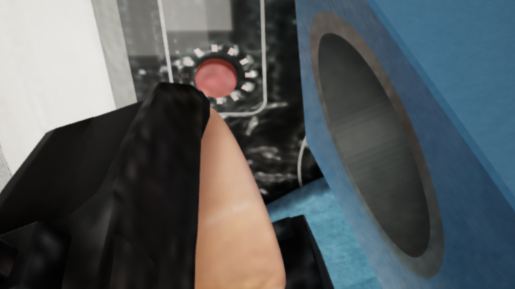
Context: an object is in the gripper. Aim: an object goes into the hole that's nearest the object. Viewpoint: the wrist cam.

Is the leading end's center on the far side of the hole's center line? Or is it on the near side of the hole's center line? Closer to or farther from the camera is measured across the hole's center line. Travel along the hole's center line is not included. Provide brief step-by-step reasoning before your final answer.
Leading end at (248, 196), hole at (367, 145)
Gap along the axis ≈ 21.2 mm
Pushed straight in, it lands at (350, 154)
Its miss has a component of 18.6 px to the far side
Scale that way ≈ 1.39 px/mm
Offset = 18.6 / 1.39 = 13.4 mm
Answer: far side

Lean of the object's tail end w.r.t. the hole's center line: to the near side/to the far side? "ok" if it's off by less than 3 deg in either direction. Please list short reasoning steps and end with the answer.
If it were straight, the object would be seen about 87° from end-on
It's seen about 81° from end-on
Its tail end leans 87 - 81 = 6° to the near side, so its leading end points to the far side
Answer: near side

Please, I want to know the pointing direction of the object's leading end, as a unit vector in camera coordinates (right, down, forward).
[0.90, -0.36, 0.23]

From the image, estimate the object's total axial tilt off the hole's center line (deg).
6
